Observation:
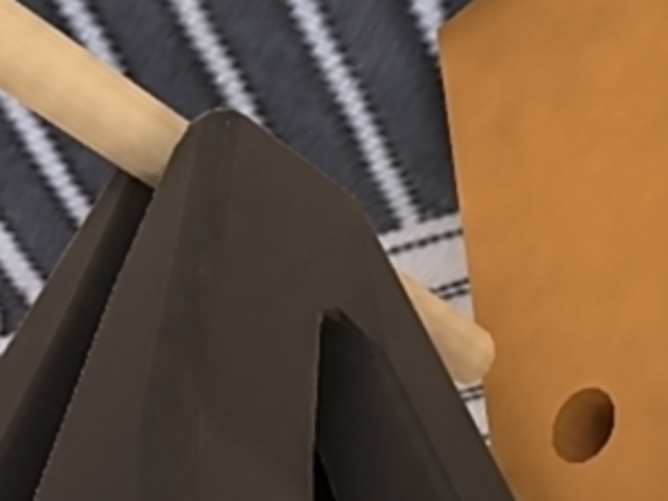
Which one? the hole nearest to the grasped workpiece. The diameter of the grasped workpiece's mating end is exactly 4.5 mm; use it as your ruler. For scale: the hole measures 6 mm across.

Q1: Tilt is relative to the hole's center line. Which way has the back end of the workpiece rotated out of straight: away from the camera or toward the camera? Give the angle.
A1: Toward the camera, 5°
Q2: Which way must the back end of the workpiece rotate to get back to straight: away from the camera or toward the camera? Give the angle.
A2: Away from the camera, 5°
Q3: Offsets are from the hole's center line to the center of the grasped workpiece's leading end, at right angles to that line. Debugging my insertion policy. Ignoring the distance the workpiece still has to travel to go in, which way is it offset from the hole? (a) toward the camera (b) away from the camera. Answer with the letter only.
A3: b
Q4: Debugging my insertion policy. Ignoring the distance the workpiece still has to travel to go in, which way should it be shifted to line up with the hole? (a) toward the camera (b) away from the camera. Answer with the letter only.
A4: a
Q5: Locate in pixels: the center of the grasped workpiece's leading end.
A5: (474, 359)
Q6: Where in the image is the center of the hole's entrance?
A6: (583, 425)
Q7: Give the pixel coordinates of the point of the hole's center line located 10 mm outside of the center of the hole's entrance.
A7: (500, 370)
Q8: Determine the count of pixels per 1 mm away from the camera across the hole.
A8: 9.8
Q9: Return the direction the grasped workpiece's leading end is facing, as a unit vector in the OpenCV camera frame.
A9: [0.59, 0.56, 0.58]
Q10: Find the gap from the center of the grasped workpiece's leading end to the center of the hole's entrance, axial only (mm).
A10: 11.0 mm
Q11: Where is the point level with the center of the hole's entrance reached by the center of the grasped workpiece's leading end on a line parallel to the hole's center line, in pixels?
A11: (565, 419)
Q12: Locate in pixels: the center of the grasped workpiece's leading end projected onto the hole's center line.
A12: (492, 364)
